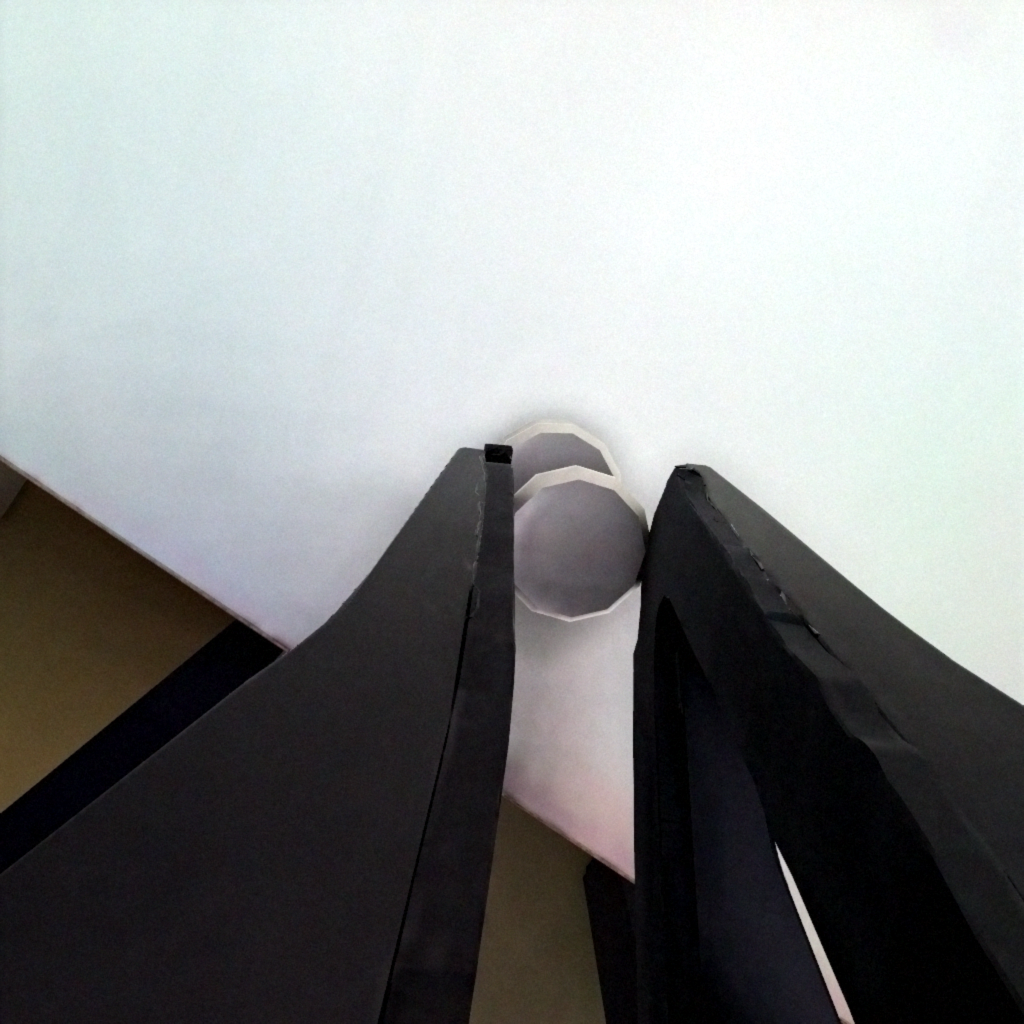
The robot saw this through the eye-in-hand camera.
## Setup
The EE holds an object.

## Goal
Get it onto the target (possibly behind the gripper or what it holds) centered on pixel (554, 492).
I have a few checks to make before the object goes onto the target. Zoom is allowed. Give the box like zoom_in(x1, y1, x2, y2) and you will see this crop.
zoom_in(400, 370, 760, 730)
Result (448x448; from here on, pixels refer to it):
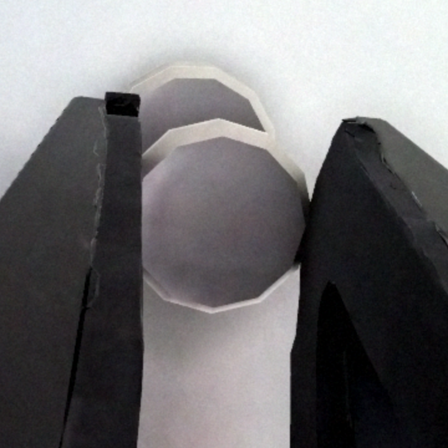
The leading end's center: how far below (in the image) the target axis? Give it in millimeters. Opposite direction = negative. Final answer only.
4.0
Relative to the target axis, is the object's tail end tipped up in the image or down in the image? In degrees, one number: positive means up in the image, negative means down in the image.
-2
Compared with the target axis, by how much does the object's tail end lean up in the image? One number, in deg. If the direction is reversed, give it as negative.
-2
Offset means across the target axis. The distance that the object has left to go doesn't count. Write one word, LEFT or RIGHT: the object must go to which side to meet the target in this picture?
LEFT
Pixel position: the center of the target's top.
(192, 152)
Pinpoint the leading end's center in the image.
(212, 211)
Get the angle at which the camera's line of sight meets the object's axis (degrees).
14°
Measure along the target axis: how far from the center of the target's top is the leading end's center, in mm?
Hard to tell from nearly end-on: about 7 to 18 mm. A look from the side would help.
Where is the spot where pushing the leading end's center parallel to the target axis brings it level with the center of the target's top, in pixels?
(205, 194)
